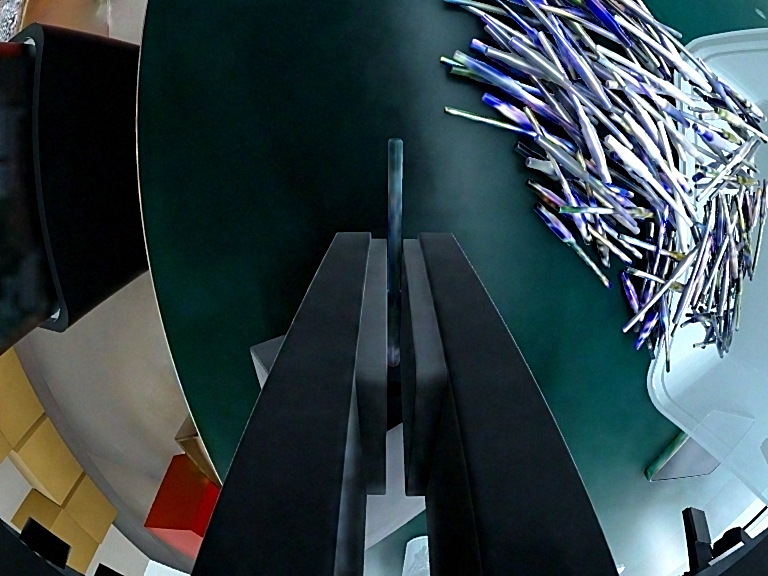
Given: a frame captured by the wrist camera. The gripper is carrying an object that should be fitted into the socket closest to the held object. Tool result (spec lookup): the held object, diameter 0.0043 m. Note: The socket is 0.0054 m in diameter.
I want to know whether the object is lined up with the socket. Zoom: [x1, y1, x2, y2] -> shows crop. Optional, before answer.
[290, 220, 490, 420]
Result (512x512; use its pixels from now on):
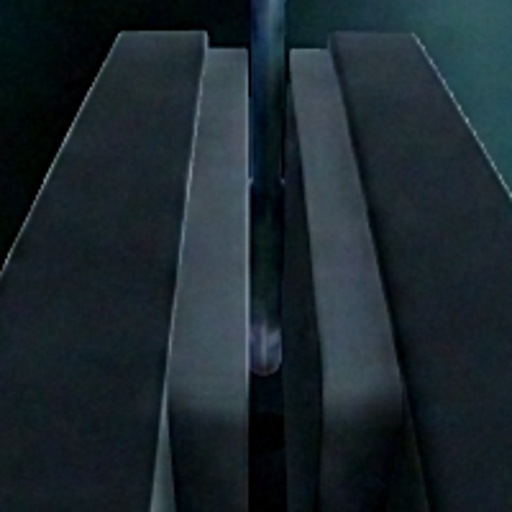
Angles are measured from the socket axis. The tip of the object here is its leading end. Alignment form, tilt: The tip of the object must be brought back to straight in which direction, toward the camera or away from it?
The tip must be brought back 14° toward the camera.
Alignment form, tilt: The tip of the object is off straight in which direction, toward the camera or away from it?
The tip is off straight by 14° away from the camera.
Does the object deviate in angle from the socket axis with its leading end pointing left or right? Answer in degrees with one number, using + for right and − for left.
-1
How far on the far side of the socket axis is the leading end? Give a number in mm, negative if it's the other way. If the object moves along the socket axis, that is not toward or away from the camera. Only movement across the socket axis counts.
7.3
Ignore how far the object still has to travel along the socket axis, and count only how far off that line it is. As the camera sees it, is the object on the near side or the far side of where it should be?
the far side
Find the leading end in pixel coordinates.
(263, 365)
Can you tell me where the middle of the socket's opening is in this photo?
(265, 431)
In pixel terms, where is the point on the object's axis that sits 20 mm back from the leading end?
(266, 200)
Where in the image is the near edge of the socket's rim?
(265, 452)
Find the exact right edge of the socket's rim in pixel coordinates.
(296, 431)
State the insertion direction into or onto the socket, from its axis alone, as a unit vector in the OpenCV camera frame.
[0.03, 0.91, 0.41]
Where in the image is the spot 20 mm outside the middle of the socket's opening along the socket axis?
(260, 231)
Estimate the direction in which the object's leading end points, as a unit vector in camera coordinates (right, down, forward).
[0.01, 0.79, 0.61]
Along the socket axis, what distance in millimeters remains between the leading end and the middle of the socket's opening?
2.0 mm
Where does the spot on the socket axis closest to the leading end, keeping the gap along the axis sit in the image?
(264, 415)
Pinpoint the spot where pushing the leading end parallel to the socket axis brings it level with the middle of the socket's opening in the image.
(264, 381)
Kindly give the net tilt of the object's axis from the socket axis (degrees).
14
